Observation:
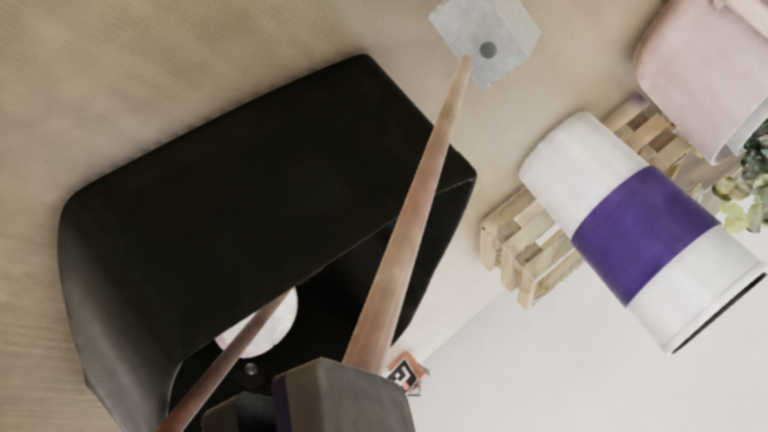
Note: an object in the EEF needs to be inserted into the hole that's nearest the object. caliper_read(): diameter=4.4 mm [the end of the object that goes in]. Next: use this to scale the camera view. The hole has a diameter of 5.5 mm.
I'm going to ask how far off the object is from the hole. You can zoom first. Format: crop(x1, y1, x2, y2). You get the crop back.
crop(440, 10, 540, 110)
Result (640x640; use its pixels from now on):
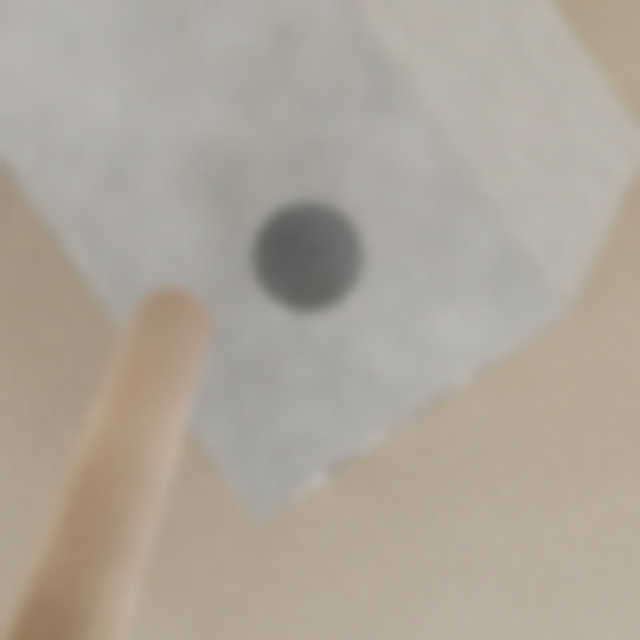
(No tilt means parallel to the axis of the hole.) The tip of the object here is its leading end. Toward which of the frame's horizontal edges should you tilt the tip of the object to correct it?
Toward the bottom edge
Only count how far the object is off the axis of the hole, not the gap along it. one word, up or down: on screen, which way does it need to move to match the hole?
up
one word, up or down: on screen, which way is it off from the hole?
down
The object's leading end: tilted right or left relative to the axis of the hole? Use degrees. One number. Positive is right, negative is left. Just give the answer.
-4
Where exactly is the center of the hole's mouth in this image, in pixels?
[307, 257]
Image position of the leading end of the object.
[172, 322]
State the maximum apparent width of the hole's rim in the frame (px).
113
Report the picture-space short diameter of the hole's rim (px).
110
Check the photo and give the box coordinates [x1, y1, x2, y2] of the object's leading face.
[130, 282, 214, 362]
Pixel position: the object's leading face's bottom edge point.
[171, 363]
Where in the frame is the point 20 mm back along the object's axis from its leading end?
[127, 455]
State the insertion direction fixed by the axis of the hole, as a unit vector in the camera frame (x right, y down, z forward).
[0.24, -0.36, 0.90]
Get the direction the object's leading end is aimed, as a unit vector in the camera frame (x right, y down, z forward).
[0.18, -0.45, 0.88]
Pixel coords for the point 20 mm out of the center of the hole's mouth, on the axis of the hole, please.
[245, 345]
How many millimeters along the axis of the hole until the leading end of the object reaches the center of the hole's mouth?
Can't tell exactly when looking along the axis: probably 0 to 13 mm. A look from the side would help.
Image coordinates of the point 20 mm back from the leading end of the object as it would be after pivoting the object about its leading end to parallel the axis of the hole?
[100, 417]
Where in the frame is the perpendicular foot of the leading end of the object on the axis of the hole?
[282, 292]
